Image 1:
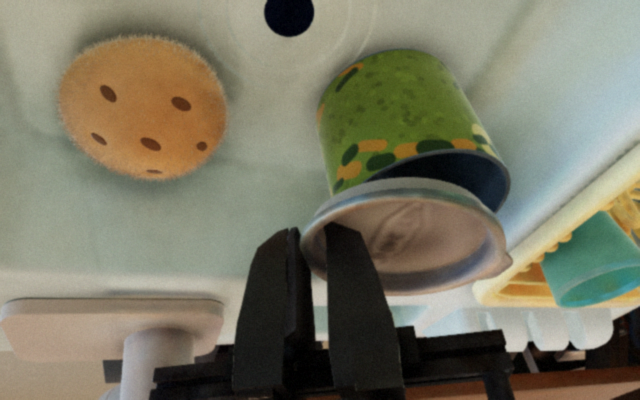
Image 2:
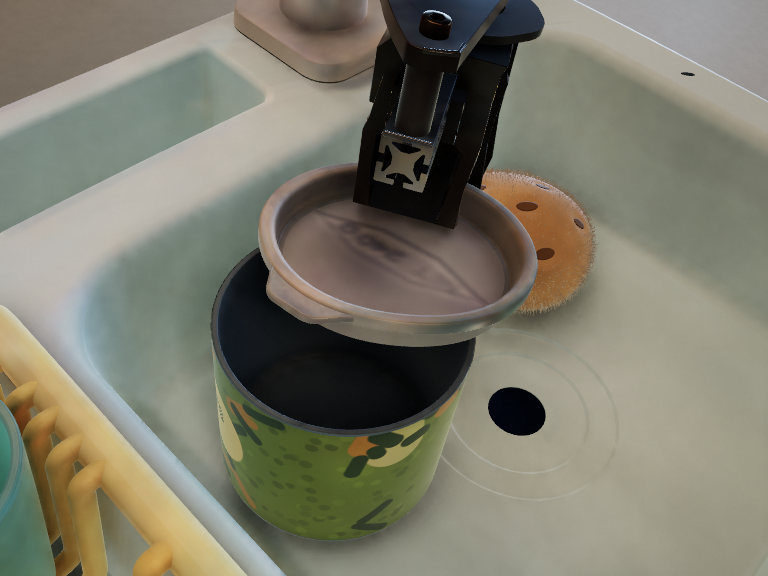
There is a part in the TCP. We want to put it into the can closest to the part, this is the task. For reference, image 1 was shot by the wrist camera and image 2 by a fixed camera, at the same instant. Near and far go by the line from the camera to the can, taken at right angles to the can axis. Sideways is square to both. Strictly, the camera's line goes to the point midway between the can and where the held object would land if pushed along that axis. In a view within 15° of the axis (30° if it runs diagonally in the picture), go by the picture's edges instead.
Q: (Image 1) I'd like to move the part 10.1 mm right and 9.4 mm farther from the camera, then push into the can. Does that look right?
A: Not yet. Swing the part's rear end 11° right, pivoting on its leading end. Then make that move, and slide it straight in.

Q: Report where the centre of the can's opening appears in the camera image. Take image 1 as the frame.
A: (423, 211)

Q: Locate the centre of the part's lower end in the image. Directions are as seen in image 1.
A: (399, 231)

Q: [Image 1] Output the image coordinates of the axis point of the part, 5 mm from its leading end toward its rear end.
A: (400, 244)

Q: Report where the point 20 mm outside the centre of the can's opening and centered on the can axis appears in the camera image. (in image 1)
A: (441, 259)

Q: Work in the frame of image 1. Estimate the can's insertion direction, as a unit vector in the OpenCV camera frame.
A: [-0.15, -0.78, 0.61]

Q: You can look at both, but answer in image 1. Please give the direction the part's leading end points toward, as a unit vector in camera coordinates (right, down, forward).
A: [0.04, -0.81, 0.59]

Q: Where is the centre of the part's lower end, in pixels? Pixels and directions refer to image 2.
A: (393, 264)

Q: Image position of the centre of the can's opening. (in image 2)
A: (345, 319)

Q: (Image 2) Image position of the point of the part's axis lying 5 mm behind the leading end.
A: (396, 247)

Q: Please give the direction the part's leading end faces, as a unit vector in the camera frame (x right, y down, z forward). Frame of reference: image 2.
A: [-0.16, 0.78, 0.61]

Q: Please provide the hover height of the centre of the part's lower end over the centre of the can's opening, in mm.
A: 10.4 mm

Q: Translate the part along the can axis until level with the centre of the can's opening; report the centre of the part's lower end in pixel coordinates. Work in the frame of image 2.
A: (388, 293)

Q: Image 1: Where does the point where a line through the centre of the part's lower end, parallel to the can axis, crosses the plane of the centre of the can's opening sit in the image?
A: (391, 207)

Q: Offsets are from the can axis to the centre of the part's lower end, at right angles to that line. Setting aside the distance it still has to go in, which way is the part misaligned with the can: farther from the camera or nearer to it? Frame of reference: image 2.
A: Farther

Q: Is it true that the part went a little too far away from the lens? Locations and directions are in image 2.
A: Yes
